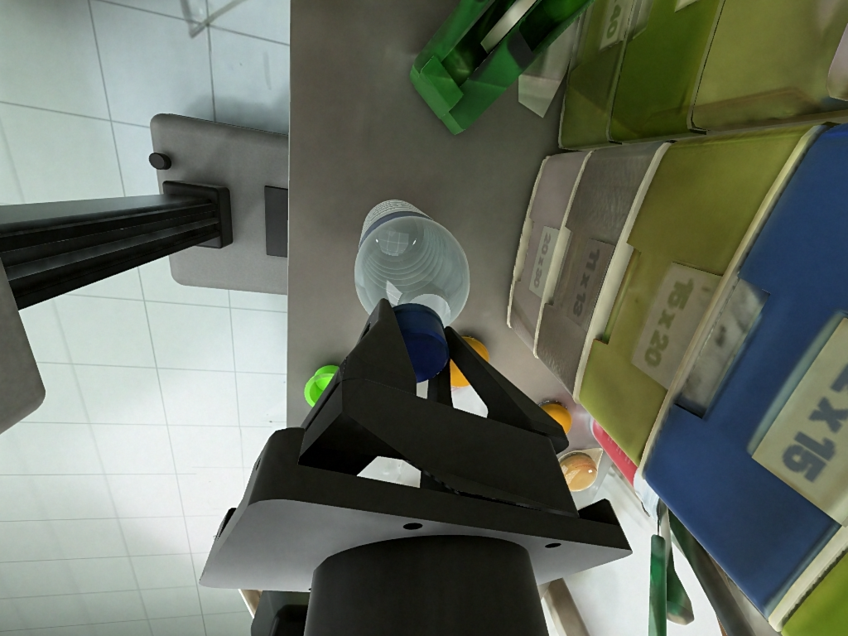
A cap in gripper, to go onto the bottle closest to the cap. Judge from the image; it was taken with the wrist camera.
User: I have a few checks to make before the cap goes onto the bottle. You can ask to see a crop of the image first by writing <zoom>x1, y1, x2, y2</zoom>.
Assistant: <zoom>320, 270, 480, 430</zoom>
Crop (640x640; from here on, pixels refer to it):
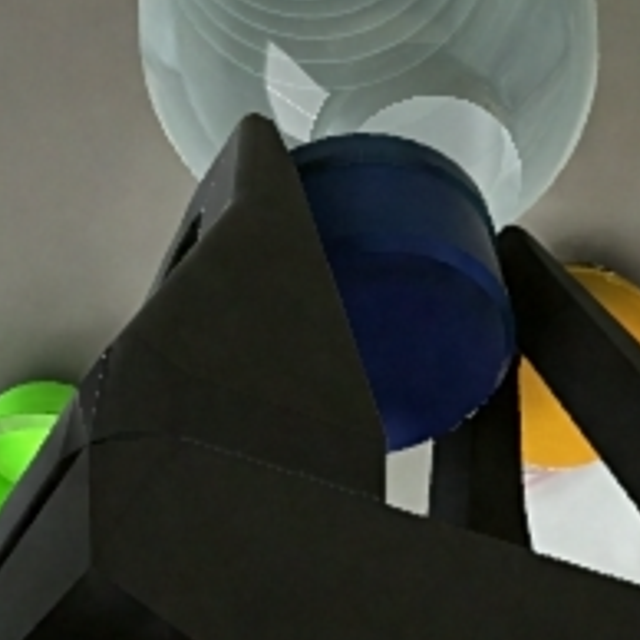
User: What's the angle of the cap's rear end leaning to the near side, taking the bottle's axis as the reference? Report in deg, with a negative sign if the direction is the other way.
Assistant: -11
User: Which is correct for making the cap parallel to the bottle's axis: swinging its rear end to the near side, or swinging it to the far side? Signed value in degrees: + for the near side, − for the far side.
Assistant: +11
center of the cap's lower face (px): (355, 253)
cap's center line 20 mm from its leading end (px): (374, 359)
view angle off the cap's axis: 37 degrees
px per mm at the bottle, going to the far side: 6.6
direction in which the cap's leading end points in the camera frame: [-0.14, -0.56, 0.82]
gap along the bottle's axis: 16.6 mm
